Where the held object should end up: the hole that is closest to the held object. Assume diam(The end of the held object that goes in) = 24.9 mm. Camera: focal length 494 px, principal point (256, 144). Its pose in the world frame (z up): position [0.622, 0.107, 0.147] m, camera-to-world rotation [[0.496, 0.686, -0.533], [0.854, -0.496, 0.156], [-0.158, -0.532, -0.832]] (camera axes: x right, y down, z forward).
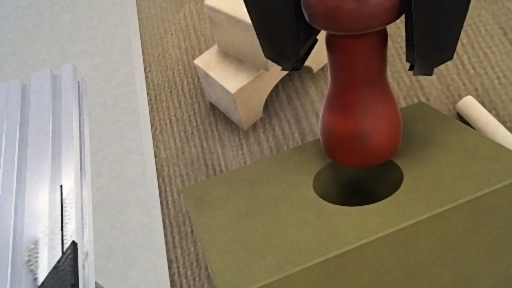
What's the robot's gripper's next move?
Tilt the held object's rear end 4 deg left and 3 deg away from the camera, pivoting on its leading end. Move the held object 2 mm left and 14 mm toward the camera. Then slide it straight in.
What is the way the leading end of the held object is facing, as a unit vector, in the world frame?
[0.36, -0.20, -0.91]
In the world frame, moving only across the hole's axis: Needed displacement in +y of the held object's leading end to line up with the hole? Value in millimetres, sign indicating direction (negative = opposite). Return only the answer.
-9
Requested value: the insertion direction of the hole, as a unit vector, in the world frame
[0.44, -0.17, -0.88]
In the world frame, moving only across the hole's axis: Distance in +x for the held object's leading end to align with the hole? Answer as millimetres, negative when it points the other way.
10
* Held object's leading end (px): (360, 145)
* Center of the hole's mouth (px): (357, 178)
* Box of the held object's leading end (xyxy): [322, 125, 400, 168]
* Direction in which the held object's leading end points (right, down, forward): [0.15, 0.83, 0.54]
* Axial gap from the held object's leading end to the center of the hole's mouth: 2 mm
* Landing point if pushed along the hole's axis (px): (361, 151)
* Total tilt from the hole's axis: 5 deg
